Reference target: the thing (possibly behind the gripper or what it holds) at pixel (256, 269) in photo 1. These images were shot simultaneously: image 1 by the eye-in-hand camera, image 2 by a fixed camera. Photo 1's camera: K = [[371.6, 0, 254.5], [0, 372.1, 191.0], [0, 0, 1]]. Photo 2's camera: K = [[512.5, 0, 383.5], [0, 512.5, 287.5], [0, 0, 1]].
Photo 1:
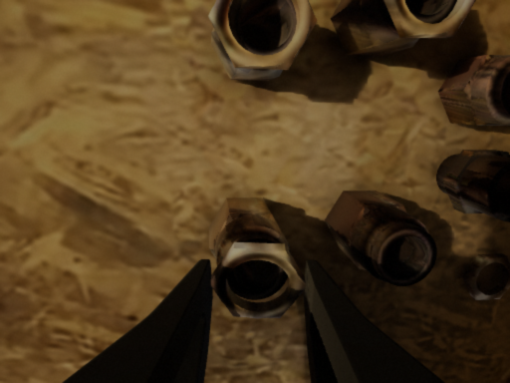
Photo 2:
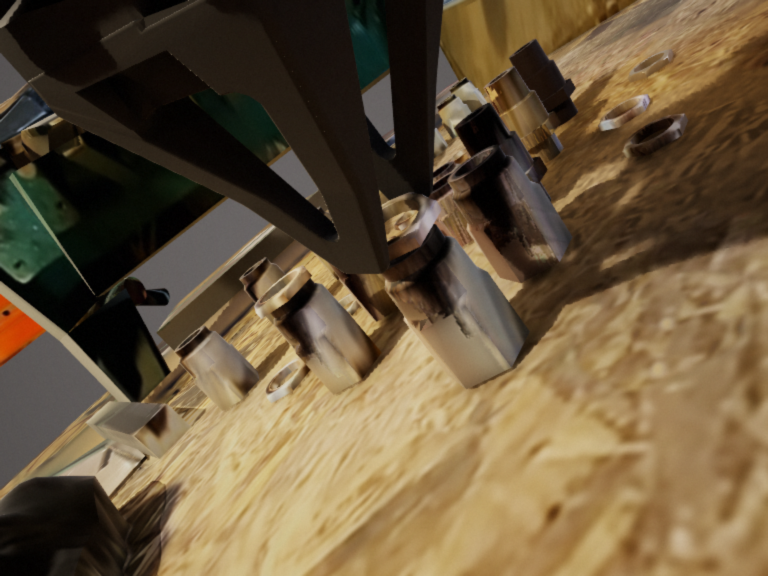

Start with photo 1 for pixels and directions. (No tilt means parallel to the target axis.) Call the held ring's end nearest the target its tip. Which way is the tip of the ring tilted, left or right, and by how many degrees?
Right, 11 degrees

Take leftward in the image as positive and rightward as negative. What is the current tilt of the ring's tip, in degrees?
-11°

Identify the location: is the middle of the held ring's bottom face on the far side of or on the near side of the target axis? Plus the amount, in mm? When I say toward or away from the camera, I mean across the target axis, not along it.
0.2 mm to the far side

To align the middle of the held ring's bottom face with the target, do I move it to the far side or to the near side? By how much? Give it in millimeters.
0.2 mm to the near side

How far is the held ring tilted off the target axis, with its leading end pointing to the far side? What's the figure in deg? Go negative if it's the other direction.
-10
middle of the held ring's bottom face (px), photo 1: [258, 278]
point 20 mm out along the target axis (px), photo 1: [266, 301]
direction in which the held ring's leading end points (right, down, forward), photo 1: [0.02, -0.43, 0.90]
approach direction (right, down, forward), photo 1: [-0.12, -0.22, 0.97]
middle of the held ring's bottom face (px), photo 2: [395, 232]
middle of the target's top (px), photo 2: [406, 246]
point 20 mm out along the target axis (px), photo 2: [364, 190]
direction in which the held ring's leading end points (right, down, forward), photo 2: [0.51, 0.68, 0.52]
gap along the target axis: 5.3 mm
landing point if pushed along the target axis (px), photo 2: [406, 247]
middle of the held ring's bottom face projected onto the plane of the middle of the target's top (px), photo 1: [256, 270]

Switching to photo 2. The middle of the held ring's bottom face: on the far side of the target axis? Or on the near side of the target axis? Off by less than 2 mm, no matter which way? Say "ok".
ok
